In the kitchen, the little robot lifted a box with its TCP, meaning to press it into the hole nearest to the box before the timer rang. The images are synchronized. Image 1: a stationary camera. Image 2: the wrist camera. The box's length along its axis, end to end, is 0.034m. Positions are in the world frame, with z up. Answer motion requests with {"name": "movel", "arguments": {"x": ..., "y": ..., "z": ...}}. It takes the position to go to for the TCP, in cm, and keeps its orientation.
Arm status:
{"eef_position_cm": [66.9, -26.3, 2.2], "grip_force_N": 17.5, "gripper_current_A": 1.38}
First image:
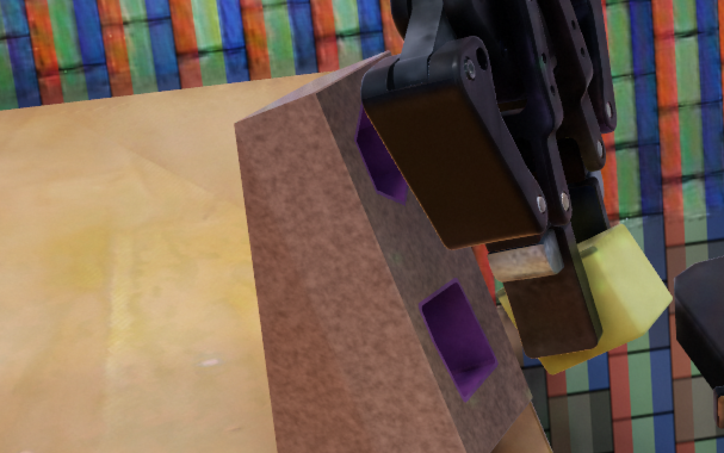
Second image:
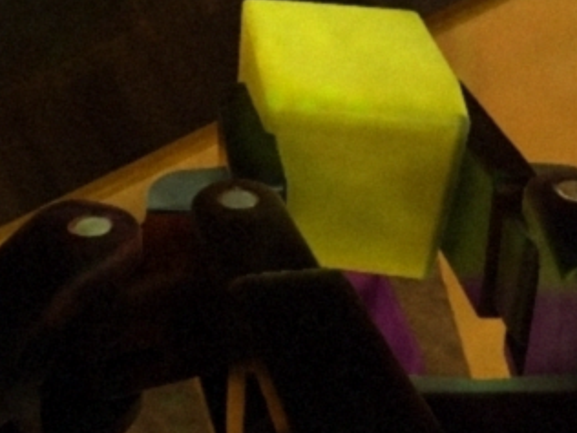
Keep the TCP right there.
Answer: {"name": "movel", "arguments": {"x": 66.9, "y": -26.3, "z": 2.2}}
